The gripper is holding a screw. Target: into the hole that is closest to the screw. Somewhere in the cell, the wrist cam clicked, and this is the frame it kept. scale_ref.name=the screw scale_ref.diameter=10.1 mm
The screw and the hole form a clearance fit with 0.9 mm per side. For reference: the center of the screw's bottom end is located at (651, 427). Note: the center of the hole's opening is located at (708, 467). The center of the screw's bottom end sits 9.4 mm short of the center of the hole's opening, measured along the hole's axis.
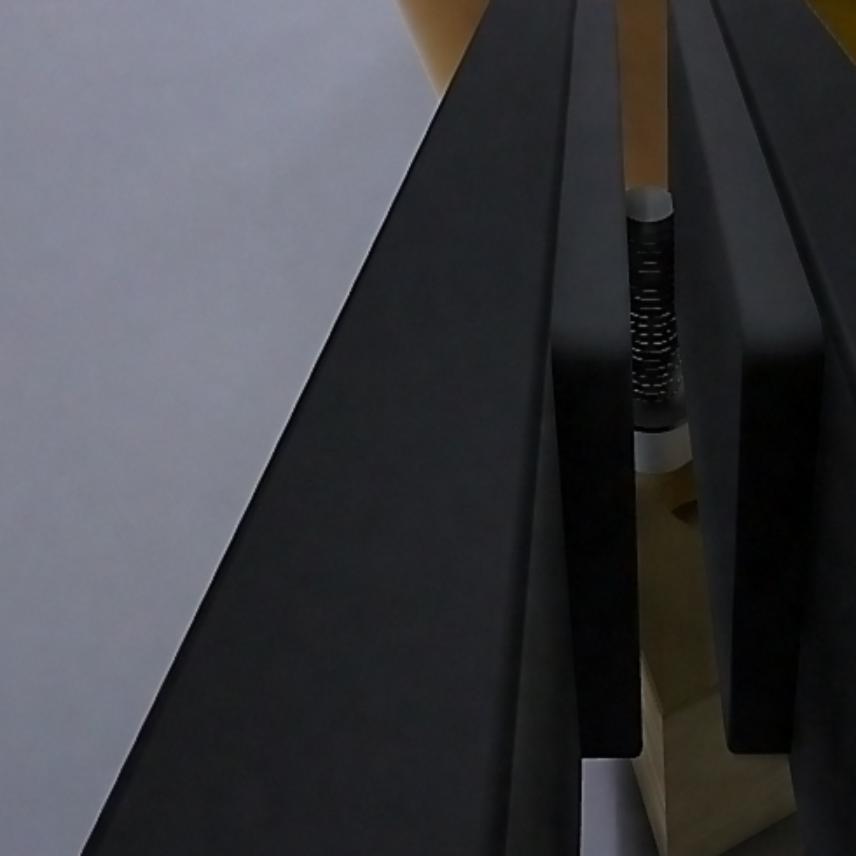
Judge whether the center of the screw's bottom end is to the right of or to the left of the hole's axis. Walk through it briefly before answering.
Bottom at (651, 427), hole at (708, 467)
Gap along the axis ≈ 9.4 mm
Pushed straight in, it lands at (653, 488)
Its miss has a component of 55.6 px to the left
Scale that way ≈ 9.92 px/mm
Offset = 55.6 / 9.92 = 5.6 mm
=> left
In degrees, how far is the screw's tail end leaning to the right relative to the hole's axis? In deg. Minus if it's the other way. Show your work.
Bottom at (651, 427)
20 mm back along its center line: (648, 260)
If it were straight, that would be at (645, 272)
The difference has a component of 2.8 px to the right
At about 11.79 px/mm, that's 2.8 / 11.79 = 0.2 mm
Its tail end leans asin(0.2 / 20) = 1° that way, so its bottom points to the left
=> 1
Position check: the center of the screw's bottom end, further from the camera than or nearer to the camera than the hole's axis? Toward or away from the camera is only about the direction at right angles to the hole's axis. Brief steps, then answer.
Bottom at (651, 427), hole at (708, 467)
Gap along the axis ≈ 9.4 mm
Pushed straight in, it lands at (653, 488)
Its miss has a component of 23.8 px nearer to the camera
Scale that way ≈ 10.01 px/mm
Offset = 23.8 / 10.01 = 2.4 mm
=> nearer
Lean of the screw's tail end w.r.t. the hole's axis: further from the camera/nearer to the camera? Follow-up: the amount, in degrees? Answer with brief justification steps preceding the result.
If it were straight, the screw would be seen about 34° from end-on
It's seen about 38° from end-on
Its tail end leans 38 - 34 = 4° further from the camera, so its bottom points nearer to the camera
=> 4° further
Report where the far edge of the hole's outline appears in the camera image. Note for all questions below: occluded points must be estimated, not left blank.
(706, 412)
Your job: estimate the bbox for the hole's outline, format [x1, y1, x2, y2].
[650, 412, 768, 530]
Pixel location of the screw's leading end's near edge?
(649, 479)
